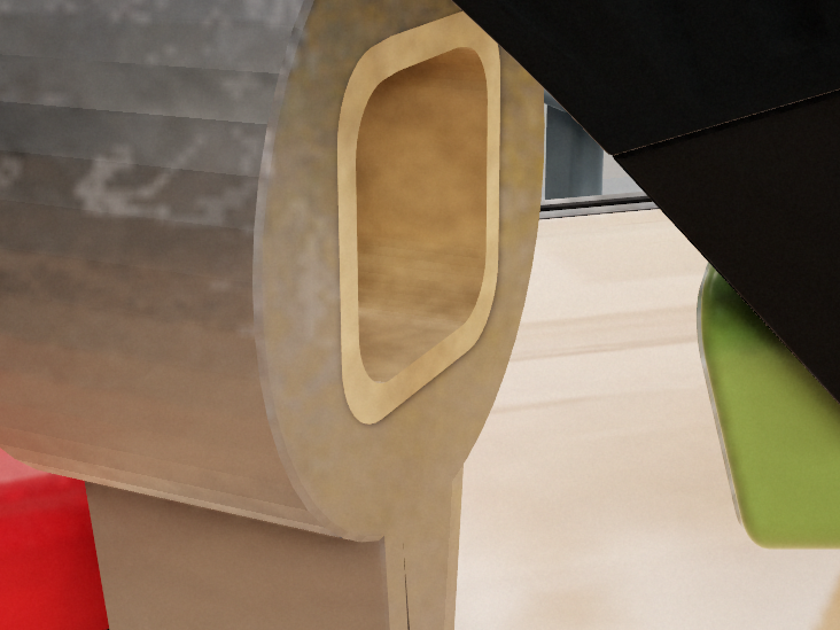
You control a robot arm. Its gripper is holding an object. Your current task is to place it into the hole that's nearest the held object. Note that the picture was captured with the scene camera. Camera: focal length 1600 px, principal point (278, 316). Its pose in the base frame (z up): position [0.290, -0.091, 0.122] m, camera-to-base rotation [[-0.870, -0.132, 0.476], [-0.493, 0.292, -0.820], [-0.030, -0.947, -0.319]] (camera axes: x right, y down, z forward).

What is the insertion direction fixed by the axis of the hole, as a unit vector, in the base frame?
[1.00, 0.00, 0.00]
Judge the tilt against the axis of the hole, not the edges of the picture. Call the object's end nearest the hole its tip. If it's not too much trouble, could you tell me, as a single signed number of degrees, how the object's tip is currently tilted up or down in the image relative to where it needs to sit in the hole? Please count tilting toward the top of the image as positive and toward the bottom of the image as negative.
-12°
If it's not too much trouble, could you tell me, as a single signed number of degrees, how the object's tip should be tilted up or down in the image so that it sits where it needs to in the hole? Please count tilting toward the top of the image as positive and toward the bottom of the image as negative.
+12°
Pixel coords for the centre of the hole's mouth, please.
(427, 211)
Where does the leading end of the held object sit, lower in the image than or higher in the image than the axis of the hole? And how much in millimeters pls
lower, 11.0 mm
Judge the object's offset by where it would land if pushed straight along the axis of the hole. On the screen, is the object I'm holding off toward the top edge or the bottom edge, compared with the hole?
bottom
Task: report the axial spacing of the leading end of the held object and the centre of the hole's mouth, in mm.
37.2 mm
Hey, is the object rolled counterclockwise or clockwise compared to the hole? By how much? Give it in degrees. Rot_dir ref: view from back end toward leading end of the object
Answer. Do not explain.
counterclockwise, 15 deg
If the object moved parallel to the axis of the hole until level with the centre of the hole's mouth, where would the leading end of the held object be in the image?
(408, 306)
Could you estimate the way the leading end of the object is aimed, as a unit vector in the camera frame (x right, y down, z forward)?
[-0.88, 0.07, 0.47]
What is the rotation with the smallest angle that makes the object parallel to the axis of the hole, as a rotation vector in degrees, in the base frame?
[0, -11, -4]
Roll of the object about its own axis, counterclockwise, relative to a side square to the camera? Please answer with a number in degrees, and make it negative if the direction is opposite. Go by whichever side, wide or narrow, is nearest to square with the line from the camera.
33
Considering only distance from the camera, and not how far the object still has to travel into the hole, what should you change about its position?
Move it farther from the camera
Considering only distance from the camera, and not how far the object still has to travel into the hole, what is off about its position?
It is too close to the camera
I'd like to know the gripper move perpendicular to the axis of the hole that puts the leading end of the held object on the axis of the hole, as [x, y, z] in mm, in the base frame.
[0.0, -5.0, 9.9]
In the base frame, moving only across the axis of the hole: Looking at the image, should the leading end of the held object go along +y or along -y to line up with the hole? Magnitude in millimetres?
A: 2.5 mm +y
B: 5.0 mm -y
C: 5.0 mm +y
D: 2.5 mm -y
B
